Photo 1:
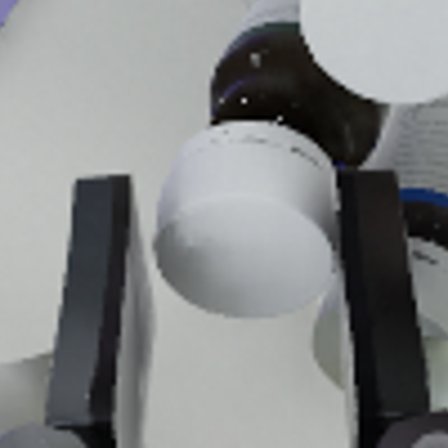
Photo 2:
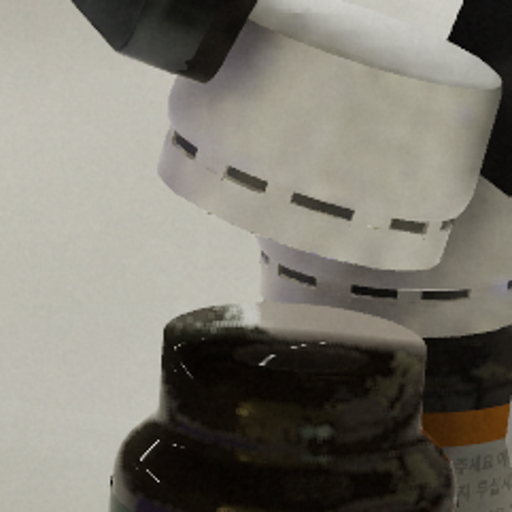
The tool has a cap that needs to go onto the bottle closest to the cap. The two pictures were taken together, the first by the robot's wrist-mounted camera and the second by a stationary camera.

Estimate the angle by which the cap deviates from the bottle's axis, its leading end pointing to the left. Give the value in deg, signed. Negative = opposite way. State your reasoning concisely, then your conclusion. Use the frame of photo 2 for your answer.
Leading end at (297, 214)
10 mm back along its center line: (342, 79)
If it were straight, that would be at (307, 73)
The difference has a component of 35.4 px to the right
At about 14.56 px/mm, that's 35.4 / 14.56 = 2.4 mm
Its tail end leans asin(2.4 / 10) = 14° that way, so its leading end points to the left
Answer: 14
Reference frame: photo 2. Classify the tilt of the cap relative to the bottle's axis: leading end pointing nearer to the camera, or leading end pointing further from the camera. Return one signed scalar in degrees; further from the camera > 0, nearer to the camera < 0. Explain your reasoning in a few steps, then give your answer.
If it were straight, the cap would be seen about 75° from end-on
It's seen about 77° from end-on
Its tail end leans 77 - 75 = 2° further from the camera, so its leading end points nearer to the camera
Answer: -2
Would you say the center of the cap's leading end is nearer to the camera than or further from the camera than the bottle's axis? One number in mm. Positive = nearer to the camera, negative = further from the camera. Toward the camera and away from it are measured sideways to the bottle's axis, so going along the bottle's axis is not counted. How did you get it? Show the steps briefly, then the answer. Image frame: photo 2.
Photo 2: leading end at (297, 214), bottle at (295, 339)
Photo 1: leading end at (253, 183), bottle at (271, 156)
Let g be the gap along the axis, d the offset away from photo 2's camera, and s the offset to the right in photo 2
s ≈ -0.4 mm
In photo 2 it looks 8.6 mm out along the axis: 0.96 g + 0.28 d = 8.6
In photo 1 it looks 4.0 mm out along the axis: 0.68 g - 0.73 d - 0.04 s = 4.0
Solving: g = 8.3 mm, d = 2.3 mm
Answer: -2.3
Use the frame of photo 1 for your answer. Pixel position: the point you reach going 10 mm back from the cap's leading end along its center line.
(246, 240)
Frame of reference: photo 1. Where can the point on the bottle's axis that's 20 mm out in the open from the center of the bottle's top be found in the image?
(219, 258)
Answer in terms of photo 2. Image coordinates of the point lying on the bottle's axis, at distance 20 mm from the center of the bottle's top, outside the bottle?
(314, 56)
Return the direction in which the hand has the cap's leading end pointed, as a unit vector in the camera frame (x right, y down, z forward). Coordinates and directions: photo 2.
[-0.31, 0.94, 0.15]
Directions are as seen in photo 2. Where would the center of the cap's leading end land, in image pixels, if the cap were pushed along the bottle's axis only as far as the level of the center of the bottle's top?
(290, 329)
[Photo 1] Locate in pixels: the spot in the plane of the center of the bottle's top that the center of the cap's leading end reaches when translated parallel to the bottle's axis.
(273, 142)
